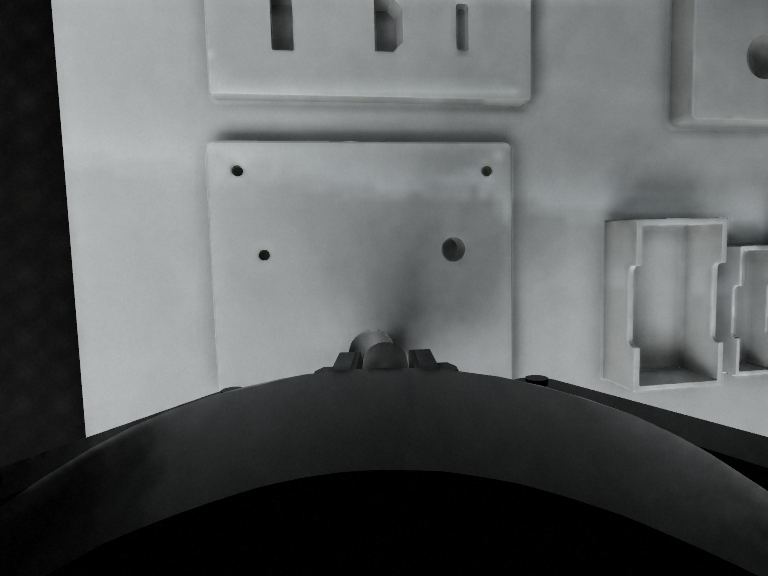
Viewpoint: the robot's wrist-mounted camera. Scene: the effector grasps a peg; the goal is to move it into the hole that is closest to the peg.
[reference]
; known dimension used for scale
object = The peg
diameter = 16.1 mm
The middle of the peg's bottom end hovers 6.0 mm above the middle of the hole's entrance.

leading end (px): [385, 363]
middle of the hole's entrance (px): [372, 353]
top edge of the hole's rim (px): [372, 329]
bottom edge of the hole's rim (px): [372, 375]
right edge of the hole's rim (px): [395, 352]
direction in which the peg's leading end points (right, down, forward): [0.00, -0.16, 0.99]
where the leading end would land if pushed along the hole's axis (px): [382, 359]
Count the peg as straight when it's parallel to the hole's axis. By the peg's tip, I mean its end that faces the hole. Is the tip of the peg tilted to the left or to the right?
The tip is tilted to the right.
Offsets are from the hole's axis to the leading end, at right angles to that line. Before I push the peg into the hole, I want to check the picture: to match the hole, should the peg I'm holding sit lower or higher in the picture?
higher
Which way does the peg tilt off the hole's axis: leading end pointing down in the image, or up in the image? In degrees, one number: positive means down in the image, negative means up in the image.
-5
